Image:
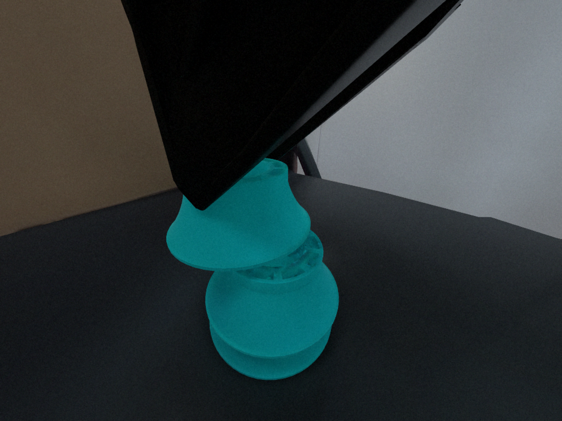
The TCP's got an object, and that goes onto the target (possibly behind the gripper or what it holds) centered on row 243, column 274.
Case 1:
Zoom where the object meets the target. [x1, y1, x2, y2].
[90, 60, 330, 300]
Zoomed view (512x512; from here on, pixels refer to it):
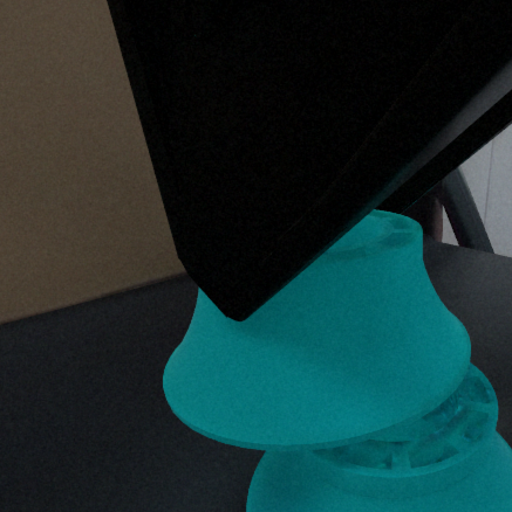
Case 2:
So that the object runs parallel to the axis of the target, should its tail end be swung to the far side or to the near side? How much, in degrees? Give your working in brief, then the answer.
If it were straight, the object would be seen about 58° from end-on
It's seen about 60° from end-on
Its tail end leans 60 - 58 = 2° to the far side, so its bottom points to the near side
=> near side, 2°
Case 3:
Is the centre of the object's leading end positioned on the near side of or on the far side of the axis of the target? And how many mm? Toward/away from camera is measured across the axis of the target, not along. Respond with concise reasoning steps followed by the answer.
Bottom at (326, 344), target at (393, 392)
Gap along the axis ≈ 4.2 mm
Pushed straight on, it lands at (327, 360)
Its miss has a component of 34.8 px to the far side
Scale that way ≈ 2.78 px/mm
Offset = 34.8 / 2.78 = 12.5 mm
=> far side, 12.5 mm
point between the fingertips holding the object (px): (268, 218)
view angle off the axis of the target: 51°
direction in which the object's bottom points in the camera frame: [0.01, 0.89, 0.46]
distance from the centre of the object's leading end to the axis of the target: 18.5 mm
